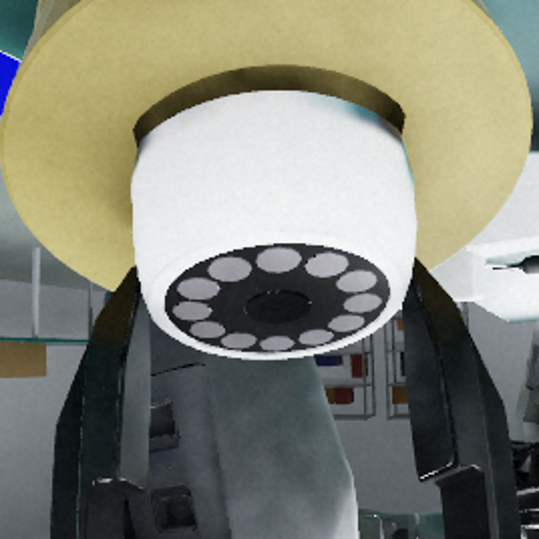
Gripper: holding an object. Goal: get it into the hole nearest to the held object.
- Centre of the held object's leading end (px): (271, 210)
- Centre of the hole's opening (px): (271, 193)
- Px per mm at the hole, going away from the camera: 2.5
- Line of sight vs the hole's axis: 50 deg
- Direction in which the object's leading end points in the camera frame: [-0.03, -0.84, 0.54]
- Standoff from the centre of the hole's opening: 3.3 mm
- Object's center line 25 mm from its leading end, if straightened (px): (278, 292)
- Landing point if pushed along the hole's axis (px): (270, 200)
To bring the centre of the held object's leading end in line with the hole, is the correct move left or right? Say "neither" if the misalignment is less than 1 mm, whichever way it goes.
neither
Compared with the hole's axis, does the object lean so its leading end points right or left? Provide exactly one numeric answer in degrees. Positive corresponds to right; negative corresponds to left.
1
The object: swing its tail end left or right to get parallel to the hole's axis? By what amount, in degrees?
Right, 1 deg
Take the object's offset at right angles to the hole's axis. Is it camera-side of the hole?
No.
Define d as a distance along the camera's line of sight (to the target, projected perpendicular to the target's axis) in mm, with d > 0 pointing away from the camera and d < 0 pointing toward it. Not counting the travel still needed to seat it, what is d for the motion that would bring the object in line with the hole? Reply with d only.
-3.0
